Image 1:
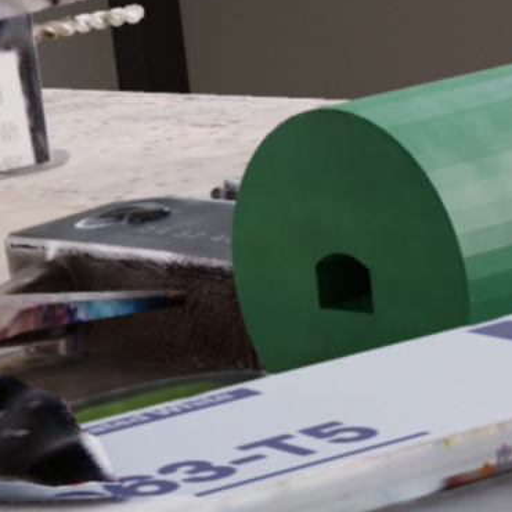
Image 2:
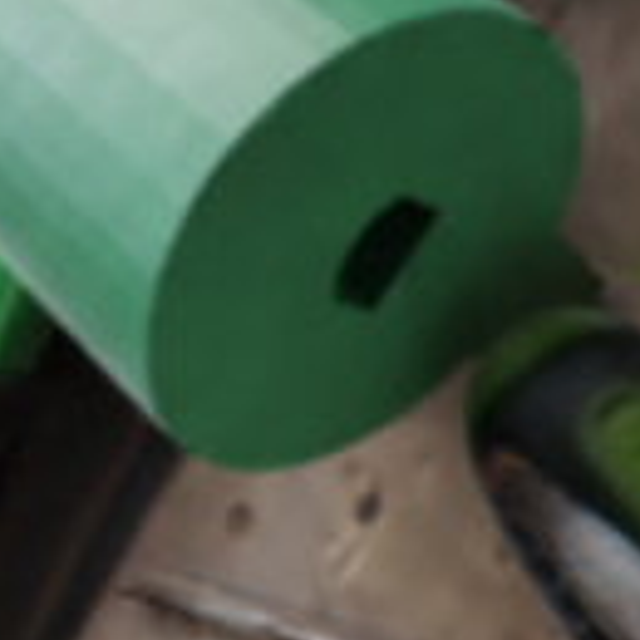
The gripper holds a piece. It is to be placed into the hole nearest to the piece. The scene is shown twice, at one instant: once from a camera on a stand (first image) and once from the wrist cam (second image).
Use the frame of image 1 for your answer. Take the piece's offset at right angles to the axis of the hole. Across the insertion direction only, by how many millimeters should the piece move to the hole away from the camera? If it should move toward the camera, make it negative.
-6.9 mm
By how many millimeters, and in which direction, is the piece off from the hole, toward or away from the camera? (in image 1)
6.9 mm away from the camera
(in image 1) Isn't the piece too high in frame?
Yes
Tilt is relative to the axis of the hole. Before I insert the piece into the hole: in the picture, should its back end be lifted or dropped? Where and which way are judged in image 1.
Dropped
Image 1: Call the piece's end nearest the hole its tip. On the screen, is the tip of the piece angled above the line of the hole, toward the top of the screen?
No
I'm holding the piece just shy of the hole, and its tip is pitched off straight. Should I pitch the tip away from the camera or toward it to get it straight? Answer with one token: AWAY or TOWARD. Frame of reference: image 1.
TOWARD
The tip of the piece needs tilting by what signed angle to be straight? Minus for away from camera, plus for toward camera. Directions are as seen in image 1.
+2°
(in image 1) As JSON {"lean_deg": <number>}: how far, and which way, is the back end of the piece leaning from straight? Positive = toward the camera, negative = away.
{"lean_deg": 2}
